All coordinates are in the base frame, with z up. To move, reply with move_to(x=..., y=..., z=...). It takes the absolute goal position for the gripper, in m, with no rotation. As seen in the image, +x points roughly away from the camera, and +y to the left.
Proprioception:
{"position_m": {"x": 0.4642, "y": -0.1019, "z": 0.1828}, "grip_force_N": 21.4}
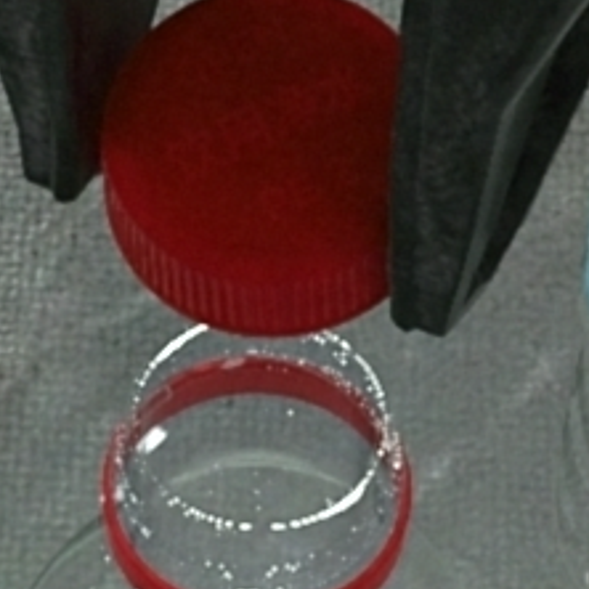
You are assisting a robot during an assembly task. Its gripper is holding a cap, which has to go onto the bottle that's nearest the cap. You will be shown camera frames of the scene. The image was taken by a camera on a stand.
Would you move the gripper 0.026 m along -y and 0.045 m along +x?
move_to(x=0.5092, y=-0.1279, z=0.1828)
